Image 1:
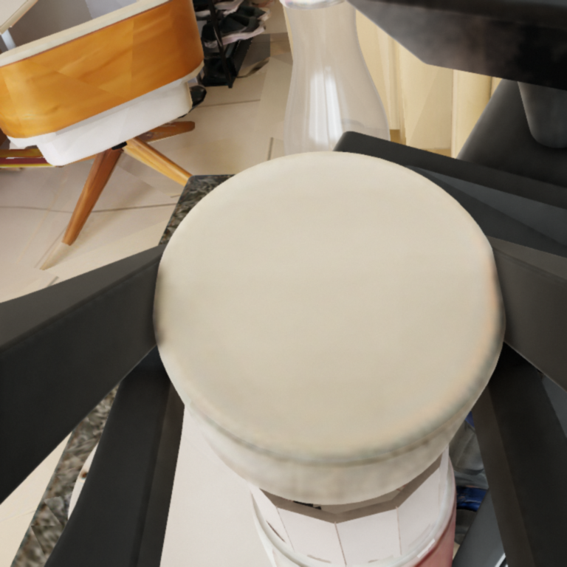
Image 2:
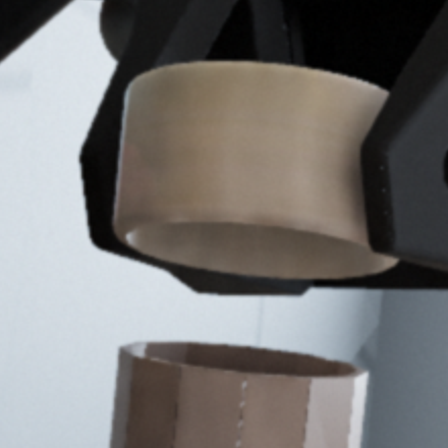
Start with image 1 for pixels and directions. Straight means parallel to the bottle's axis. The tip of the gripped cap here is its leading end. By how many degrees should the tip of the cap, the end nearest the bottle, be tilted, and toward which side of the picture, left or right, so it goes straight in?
4° to the right
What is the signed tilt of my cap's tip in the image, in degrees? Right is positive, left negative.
-4°
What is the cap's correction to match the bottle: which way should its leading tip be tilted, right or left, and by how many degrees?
Right, 4 degrees
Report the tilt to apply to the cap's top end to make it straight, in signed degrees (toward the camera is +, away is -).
-14°
